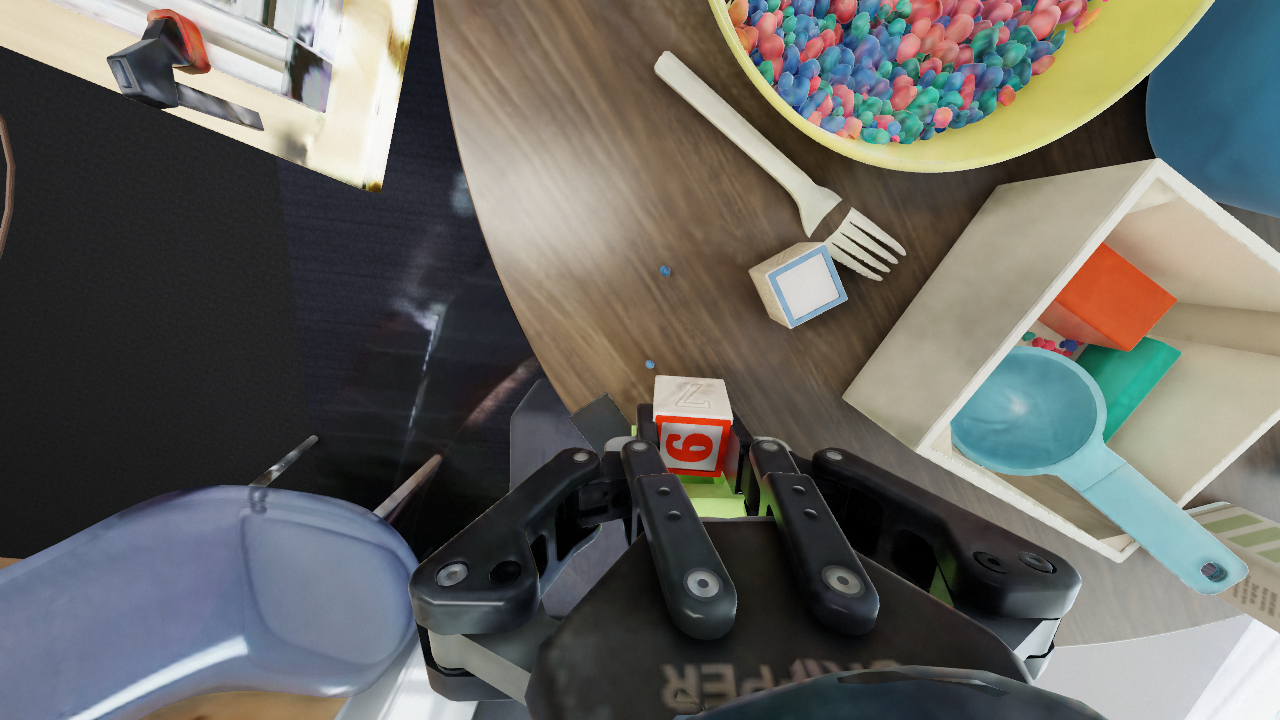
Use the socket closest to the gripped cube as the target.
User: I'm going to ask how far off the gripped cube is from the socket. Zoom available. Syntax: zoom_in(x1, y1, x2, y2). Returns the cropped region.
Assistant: zoom_in(580, 350, 750, 520)
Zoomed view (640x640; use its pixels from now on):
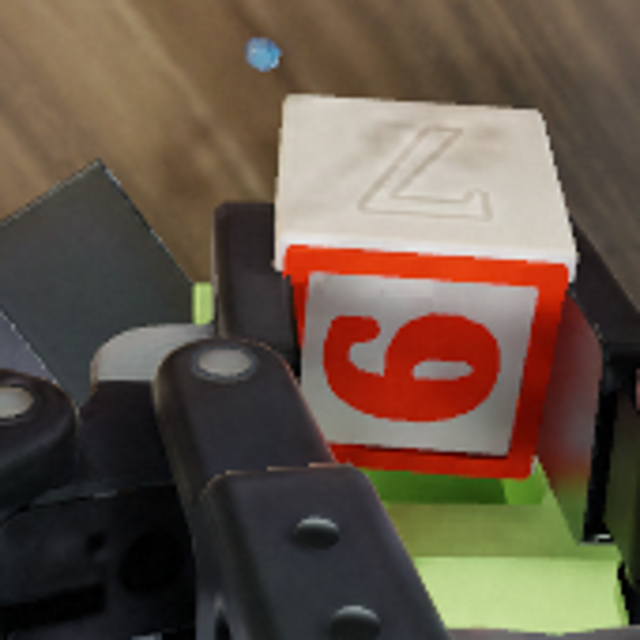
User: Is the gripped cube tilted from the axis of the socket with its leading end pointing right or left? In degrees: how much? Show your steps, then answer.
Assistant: Leading end at (391, 384)
30 mm back along its center line: (417, 170)
If it were straight, that would be at (414, 170)
The difference has a component of 3.2 px right
At about 9.33 px/mm, that's 3.2 / 9.33 = 0.3 mm
Its back end leans asin(0.3 / 30) = 1° that way, so its leading end points left
=> left, 1°
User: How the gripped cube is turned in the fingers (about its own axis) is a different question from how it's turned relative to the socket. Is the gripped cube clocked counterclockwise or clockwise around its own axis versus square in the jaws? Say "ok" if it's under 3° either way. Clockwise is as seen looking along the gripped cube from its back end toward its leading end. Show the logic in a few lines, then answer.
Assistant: Across its leading end, its midline runs from (263, 375) to (520, 393)
Square in the fingers, that would run from (263, 384) to (518, 384)
So it's rolled about 6° clockwise
=> clockwise
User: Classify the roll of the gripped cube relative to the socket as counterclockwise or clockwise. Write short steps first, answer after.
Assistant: Across its leading end, its midline runs from (263, 375) to (520, 393)
Matched to the socket, that would run from (263, 381) to (519, 387)
So it's rolled about 4° clockwise
=> clockwise
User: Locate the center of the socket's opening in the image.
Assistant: (390, 403)
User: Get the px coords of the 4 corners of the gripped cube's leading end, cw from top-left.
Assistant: (268, 296), (506, 312), (537, 488), (258, 467)
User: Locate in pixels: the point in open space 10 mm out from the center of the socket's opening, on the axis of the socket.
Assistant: (397, 336)
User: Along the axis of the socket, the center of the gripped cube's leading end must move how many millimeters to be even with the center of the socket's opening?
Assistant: 2.3 mm
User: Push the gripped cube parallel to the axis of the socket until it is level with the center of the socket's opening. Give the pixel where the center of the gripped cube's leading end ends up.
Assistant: (390, 399)
